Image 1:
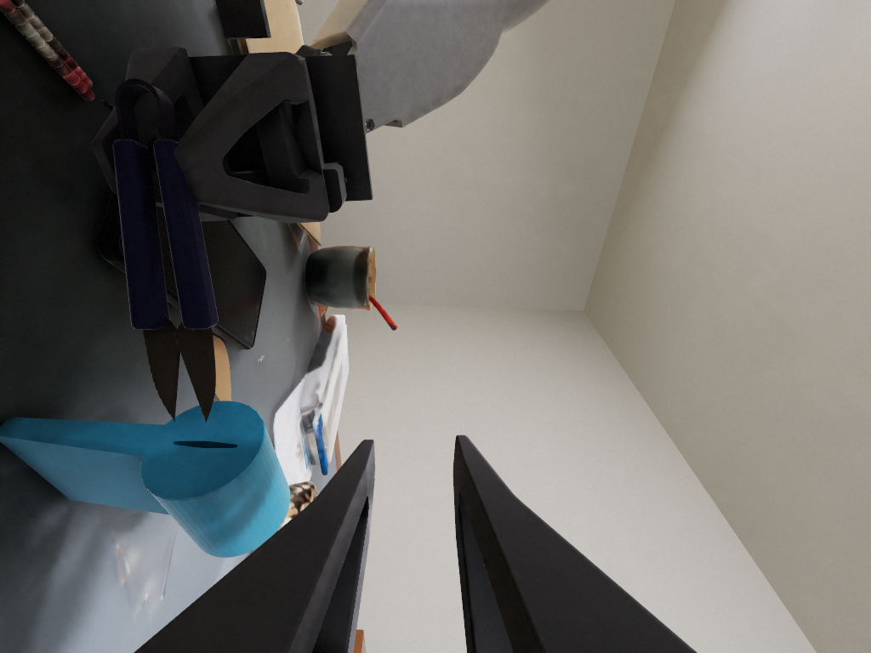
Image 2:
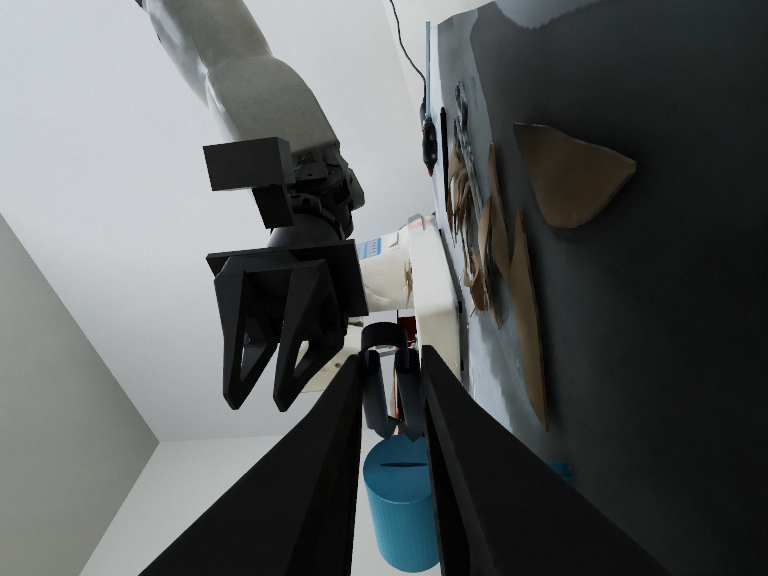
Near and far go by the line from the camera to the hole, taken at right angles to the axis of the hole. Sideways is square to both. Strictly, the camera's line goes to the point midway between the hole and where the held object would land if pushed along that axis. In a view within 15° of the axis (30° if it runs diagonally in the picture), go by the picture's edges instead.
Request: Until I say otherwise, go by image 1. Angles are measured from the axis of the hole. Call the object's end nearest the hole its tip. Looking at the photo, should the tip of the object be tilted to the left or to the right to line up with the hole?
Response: To the right.
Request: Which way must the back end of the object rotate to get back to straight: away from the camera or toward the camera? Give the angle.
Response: Toward the camera, 24°
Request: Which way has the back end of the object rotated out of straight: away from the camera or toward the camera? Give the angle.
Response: Away from the camera, 24°
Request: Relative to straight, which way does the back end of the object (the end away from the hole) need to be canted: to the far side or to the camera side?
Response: Camera side
